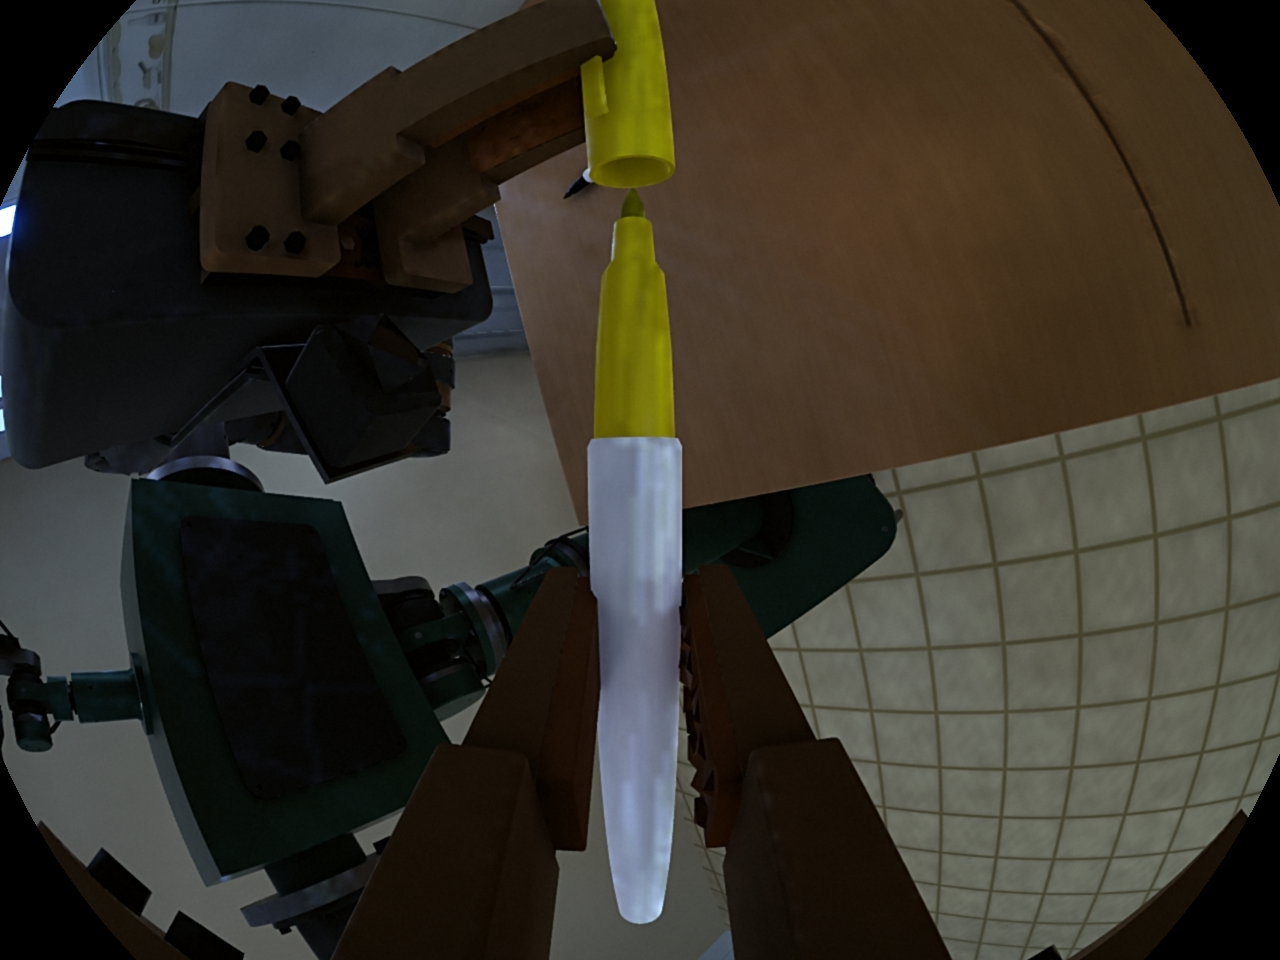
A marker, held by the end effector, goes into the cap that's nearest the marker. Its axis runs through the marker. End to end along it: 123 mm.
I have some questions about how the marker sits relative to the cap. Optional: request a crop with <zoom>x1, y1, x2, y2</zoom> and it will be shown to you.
<zoom>510, 70, 790, 350</zoom>
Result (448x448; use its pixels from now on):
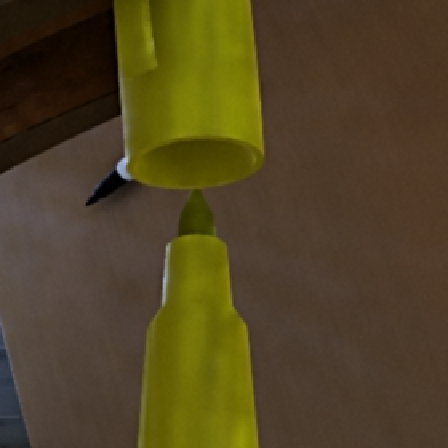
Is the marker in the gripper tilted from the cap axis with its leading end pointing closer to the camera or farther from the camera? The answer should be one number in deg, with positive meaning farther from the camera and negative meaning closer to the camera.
10
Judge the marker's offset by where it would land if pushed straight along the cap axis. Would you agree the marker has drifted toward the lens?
Yes
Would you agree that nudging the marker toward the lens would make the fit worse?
Yes
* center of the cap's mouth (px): (195, 164)
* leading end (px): (196, 192)
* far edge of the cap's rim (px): (196, 185)
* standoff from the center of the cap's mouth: 5 mm
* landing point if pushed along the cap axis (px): (192, 146)
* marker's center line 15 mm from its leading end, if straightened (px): (208, 349)
